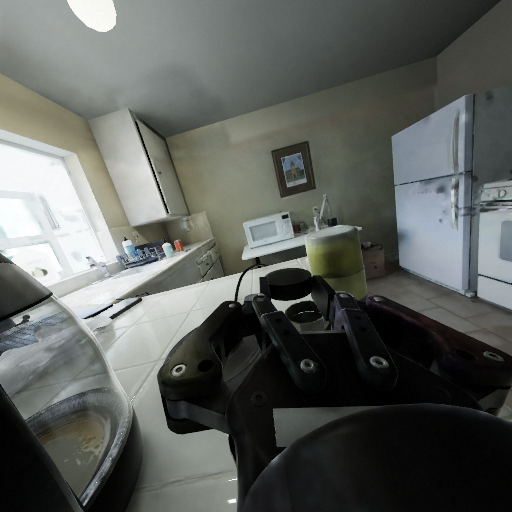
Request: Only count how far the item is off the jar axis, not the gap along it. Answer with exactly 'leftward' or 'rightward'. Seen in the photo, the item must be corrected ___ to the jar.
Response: rightward

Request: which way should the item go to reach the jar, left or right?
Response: right

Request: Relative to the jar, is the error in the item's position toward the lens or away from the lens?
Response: Away from the lens

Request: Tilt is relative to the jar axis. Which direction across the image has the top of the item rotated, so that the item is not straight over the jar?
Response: Right

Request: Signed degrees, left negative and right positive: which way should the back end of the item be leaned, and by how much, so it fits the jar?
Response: -4.9°

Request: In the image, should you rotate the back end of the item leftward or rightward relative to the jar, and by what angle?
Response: Leftward, 4.9°
